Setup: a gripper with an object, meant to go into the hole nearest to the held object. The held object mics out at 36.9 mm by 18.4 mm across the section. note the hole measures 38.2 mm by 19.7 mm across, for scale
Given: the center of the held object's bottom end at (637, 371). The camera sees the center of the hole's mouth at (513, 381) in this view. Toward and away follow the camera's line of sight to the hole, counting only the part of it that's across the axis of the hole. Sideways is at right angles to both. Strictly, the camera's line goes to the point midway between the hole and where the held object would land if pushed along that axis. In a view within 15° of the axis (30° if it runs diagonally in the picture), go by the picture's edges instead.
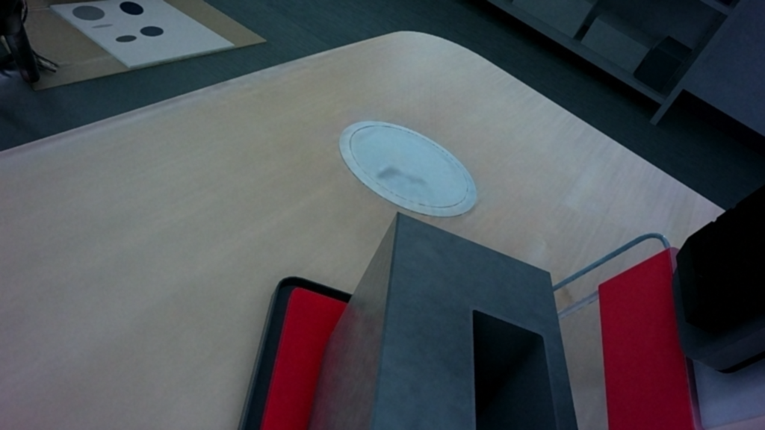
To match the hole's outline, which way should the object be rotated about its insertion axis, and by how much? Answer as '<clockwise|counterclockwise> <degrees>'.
clockwise 9
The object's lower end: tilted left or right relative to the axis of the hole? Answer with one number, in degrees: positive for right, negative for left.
-17
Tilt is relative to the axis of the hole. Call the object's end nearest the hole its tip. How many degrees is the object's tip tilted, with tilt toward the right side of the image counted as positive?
-17°
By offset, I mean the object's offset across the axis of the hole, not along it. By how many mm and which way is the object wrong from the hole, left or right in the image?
17.6 mm right
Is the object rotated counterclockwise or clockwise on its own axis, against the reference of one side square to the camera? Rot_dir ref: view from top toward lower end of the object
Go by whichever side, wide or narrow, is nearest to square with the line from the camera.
clockwise
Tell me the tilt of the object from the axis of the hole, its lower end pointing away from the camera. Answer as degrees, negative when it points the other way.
16
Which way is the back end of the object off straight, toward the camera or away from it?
Toward the camera, by 16°.
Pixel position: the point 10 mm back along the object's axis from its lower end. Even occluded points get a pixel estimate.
(671, 359)
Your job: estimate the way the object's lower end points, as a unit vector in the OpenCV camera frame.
[-0.40, 0.43, 0.81]
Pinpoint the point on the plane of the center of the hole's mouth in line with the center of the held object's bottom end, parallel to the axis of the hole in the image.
(596, 412)
